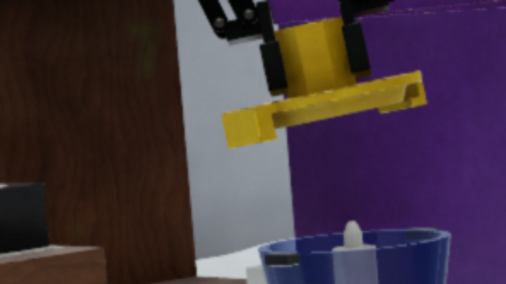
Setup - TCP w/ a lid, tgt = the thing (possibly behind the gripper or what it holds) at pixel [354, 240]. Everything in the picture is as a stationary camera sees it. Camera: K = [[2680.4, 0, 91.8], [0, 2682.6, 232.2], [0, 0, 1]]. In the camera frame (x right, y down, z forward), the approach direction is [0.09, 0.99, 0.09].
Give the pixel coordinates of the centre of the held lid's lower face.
[329, 125]
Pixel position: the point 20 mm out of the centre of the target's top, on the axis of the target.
[349, 184]
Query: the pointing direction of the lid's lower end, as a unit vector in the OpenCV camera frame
[0.21, 0.98, 0.04]
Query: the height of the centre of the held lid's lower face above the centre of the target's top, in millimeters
41
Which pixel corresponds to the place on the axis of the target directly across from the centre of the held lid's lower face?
[345, 124]
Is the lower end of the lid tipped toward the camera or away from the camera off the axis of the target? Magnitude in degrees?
2 deg toward
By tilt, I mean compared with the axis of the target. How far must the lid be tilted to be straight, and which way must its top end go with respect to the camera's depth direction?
2 degrees, top end toward the camera
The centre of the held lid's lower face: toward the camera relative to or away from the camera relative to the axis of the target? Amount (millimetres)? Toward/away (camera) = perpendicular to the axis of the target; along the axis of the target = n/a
Can't tell exactly from this view: somewhere between 21 mm toward and 4 mm away. A closer look or another angle would help.
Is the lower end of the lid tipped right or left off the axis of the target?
right
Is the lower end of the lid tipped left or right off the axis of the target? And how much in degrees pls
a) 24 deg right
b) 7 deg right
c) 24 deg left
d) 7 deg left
b
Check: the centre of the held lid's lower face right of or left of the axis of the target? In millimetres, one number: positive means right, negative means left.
-5
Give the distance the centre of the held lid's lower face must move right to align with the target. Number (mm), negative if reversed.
5
